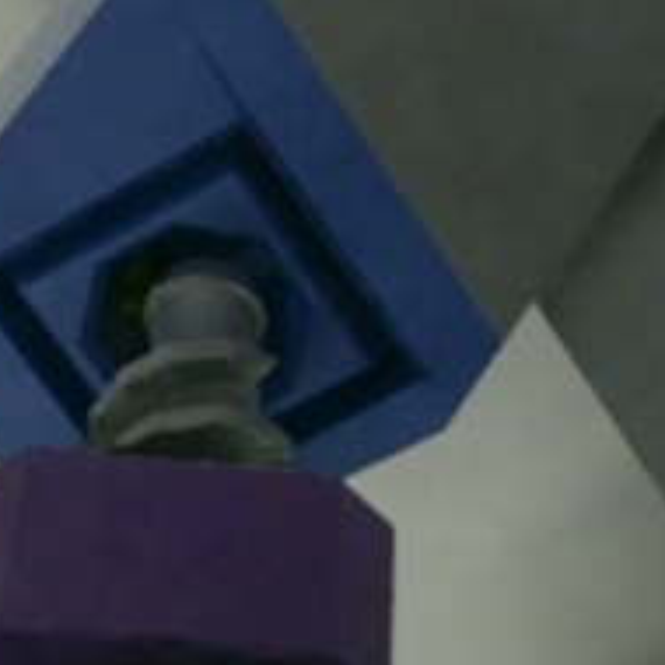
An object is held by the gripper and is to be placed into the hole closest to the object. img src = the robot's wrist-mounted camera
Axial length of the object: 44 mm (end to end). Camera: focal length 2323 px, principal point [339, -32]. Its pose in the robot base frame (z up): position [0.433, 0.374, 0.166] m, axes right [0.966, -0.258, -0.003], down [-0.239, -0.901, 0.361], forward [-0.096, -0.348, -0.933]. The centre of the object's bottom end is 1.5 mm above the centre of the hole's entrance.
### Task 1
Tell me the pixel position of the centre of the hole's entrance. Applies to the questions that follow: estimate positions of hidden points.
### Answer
[196, 326]
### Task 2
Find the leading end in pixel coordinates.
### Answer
[208, 287]
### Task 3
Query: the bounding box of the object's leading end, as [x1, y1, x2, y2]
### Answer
[155, 247, 260, 326]
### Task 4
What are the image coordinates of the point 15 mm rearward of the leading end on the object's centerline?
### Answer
[185, 478]
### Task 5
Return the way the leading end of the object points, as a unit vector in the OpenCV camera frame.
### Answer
[0.04, -0.57, 0.82]
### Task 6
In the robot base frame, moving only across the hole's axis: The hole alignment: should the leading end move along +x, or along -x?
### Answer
-x
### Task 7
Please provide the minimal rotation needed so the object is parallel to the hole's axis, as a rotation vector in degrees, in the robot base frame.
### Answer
[-13, 5, 0]
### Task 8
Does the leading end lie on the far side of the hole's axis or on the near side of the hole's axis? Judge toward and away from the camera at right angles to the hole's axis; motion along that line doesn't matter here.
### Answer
near side
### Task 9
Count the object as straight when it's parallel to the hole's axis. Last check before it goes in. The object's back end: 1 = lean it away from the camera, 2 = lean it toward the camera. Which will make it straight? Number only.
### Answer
2
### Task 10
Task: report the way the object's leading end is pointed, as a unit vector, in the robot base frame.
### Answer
[0.09, 0.22, -0.97]
